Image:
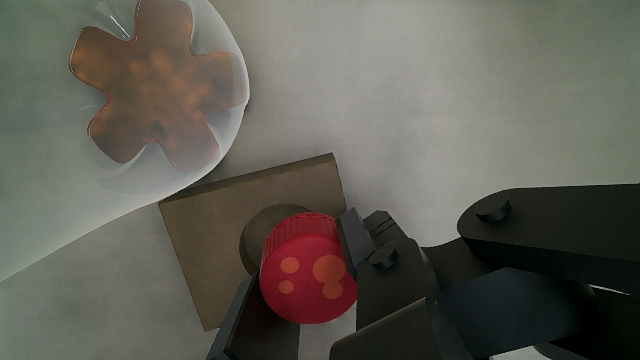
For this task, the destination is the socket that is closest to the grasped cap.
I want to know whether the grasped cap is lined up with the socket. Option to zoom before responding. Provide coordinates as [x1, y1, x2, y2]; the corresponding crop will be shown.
[160, 90, 430, 360]
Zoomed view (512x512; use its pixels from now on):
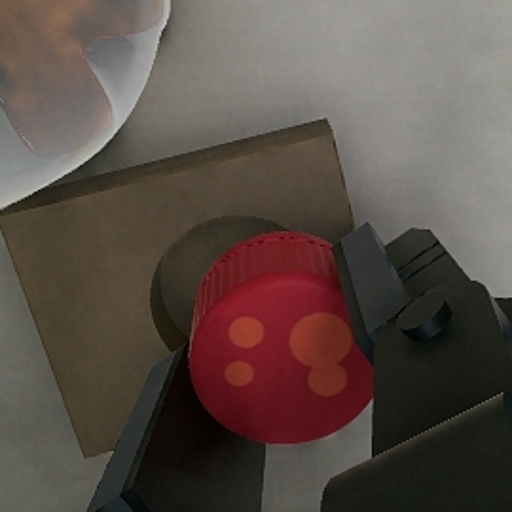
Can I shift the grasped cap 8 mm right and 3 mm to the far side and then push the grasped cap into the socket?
Not yet. That move goes the wrong way. Swing the grasped cap's tail end 3° left and 4° to the near side, pivoting on its leading end. Move the grasped cap 8 mm left and 3 mm to the far side. Then guide it straight in.
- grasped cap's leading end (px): (283, 312)
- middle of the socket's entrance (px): (239, 301)
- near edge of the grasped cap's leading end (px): (292, 230)
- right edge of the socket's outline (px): (327, 308)
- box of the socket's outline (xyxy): [150, 215, 328, 381]
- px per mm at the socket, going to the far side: 5.1
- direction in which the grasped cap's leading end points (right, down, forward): [-0.07, -0.29, 0.96]
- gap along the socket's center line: 10 mm
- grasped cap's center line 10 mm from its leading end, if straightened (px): (283, 340)
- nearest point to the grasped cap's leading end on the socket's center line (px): (235, 324)
